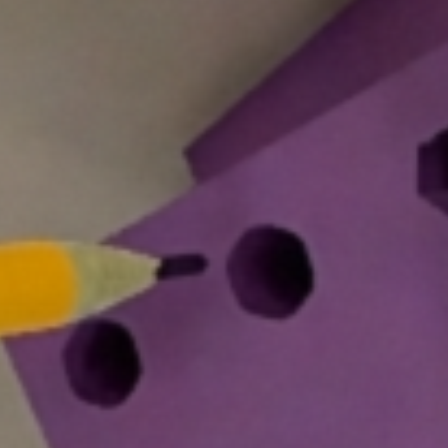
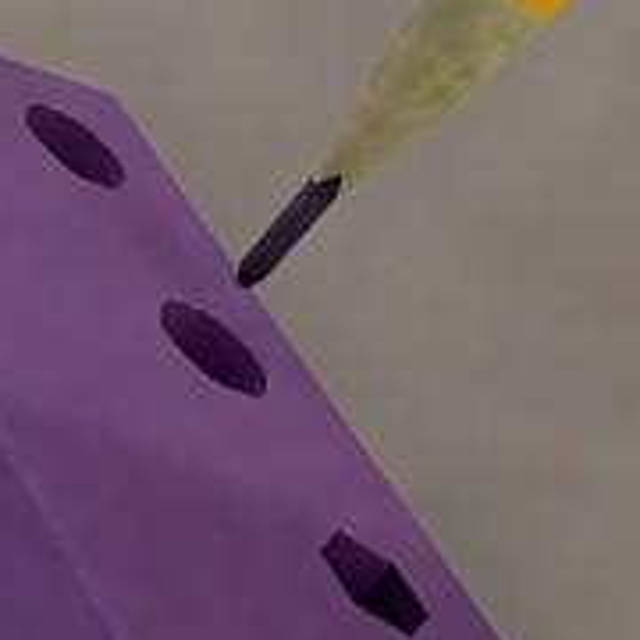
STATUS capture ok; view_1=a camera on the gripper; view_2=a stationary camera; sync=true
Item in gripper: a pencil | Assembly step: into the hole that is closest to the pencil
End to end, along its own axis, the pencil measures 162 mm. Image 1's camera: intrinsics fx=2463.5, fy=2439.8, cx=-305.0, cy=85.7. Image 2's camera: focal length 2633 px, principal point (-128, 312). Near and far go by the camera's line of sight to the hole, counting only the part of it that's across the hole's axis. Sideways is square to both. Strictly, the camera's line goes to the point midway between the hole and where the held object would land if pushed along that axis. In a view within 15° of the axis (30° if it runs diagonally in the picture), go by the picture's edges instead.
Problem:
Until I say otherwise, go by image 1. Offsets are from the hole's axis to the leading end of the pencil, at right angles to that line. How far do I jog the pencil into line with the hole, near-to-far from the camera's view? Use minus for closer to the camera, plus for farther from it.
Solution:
-4.9 mm

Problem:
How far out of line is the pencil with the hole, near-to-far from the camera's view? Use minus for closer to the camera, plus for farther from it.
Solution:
+4.9 mm

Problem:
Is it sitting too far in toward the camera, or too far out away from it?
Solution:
Too far out away from it

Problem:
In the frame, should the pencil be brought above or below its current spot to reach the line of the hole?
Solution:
Below

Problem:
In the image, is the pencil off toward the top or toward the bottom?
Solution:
Top

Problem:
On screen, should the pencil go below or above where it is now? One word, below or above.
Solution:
below
